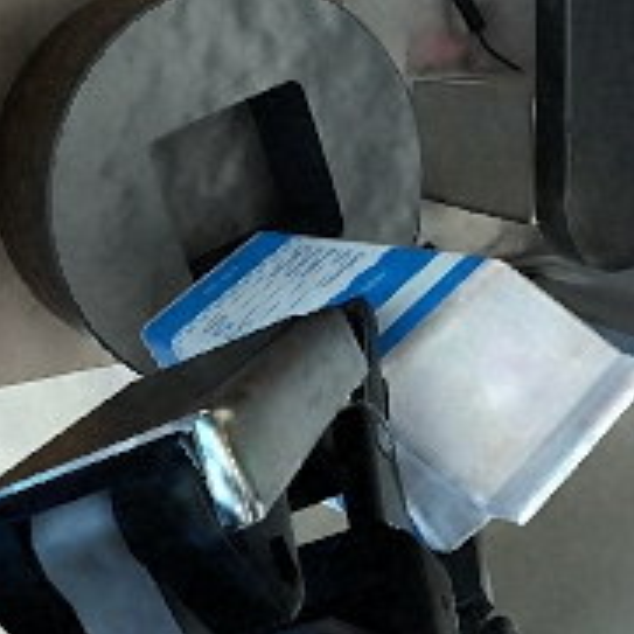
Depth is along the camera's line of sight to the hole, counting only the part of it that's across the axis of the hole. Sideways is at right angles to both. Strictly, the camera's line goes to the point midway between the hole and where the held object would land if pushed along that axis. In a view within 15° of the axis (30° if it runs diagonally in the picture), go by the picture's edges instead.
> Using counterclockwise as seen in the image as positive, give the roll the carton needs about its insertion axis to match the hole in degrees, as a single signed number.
-10

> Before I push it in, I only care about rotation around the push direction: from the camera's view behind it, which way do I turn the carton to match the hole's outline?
Clockwise

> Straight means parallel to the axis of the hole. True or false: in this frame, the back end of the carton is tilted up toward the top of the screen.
True

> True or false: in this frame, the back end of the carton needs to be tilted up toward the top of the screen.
False

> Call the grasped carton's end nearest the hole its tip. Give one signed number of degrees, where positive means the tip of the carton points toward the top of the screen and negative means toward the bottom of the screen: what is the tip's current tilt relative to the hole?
-6

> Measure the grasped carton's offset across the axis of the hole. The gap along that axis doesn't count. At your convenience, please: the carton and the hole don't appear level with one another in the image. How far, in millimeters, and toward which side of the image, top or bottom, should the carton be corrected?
Toward the top, 34.0 mm

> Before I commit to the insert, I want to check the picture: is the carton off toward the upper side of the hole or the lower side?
It's off toward the lower side in the picture.
